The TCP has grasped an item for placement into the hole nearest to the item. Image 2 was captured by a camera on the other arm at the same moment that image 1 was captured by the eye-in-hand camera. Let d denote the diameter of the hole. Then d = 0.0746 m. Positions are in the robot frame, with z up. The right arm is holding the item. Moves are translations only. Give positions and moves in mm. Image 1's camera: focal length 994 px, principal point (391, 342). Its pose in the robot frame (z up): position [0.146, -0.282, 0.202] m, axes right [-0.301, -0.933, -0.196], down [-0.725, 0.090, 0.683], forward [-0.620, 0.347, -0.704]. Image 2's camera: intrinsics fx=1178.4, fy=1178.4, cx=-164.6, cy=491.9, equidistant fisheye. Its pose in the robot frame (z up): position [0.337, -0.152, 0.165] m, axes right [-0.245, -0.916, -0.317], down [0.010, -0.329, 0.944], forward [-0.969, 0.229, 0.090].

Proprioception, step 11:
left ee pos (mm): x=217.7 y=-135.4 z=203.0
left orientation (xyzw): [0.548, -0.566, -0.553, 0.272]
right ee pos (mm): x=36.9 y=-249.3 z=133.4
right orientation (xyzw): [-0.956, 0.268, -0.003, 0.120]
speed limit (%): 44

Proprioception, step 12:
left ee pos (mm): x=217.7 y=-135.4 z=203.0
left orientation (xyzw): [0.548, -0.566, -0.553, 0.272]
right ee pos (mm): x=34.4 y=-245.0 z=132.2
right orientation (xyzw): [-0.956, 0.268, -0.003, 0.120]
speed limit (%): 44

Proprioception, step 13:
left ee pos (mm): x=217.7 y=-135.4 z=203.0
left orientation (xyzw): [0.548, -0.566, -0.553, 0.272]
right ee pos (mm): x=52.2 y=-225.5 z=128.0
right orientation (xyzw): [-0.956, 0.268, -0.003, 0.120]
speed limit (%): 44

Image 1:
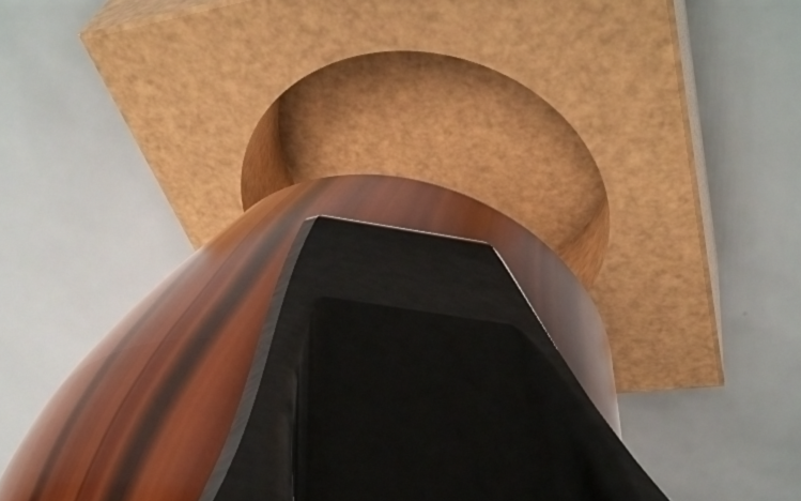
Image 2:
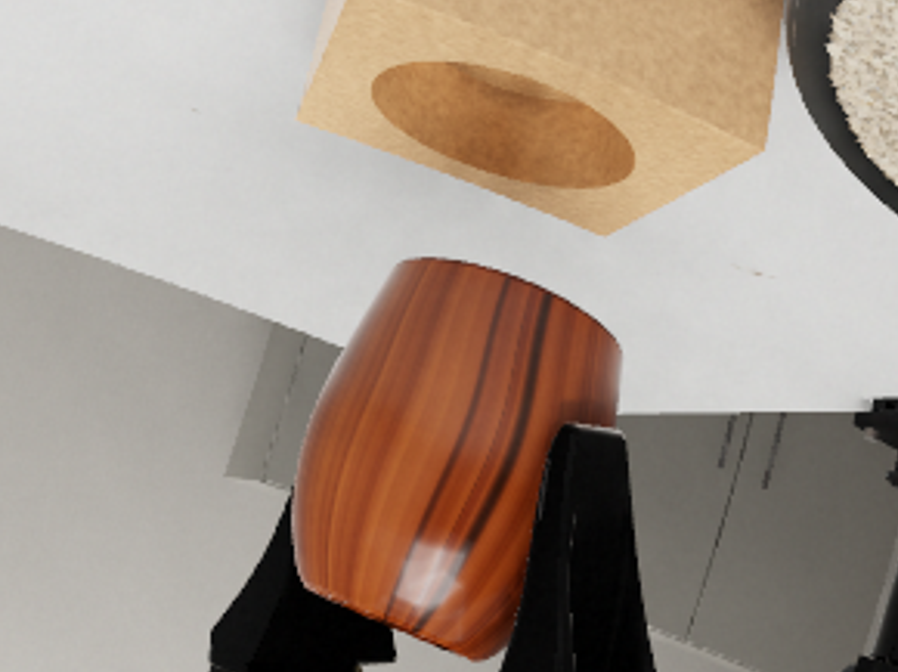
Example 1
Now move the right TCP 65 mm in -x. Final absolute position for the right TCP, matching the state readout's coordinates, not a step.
x=-12.8 y=-225.5 z=128.0
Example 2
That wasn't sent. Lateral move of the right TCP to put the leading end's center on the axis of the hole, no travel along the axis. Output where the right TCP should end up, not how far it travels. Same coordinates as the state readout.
x=40.0 y=-215.2 z=128.0
